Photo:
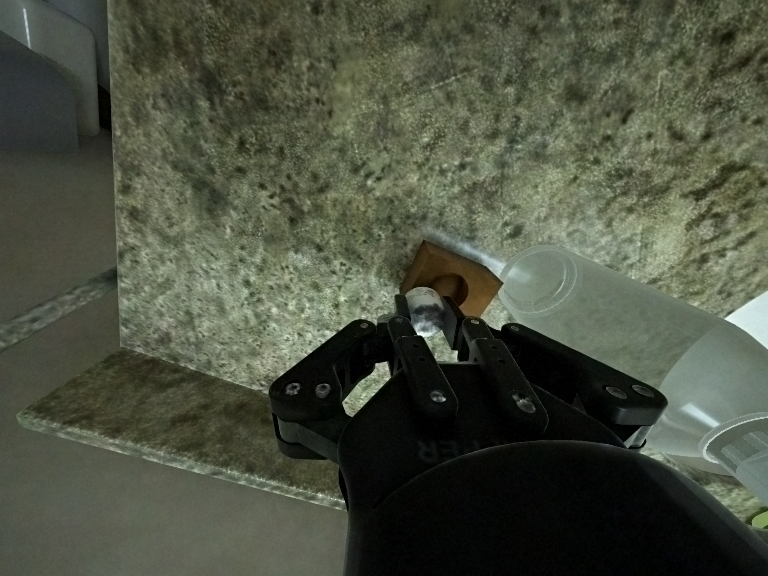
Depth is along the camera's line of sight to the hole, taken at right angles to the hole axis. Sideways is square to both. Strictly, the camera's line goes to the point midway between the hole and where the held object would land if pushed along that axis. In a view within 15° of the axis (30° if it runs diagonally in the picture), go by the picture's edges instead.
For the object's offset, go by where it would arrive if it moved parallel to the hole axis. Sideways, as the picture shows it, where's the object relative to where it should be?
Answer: Too far left
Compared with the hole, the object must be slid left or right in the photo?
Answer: Right
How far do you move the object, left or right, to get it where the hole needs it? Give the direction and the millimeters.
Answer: 20.1 mm right
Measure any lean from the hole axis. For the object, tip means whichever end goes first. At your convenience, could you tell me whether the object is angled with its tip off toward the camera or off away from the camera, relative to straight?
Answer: Toward
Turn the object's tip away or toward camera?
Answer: away
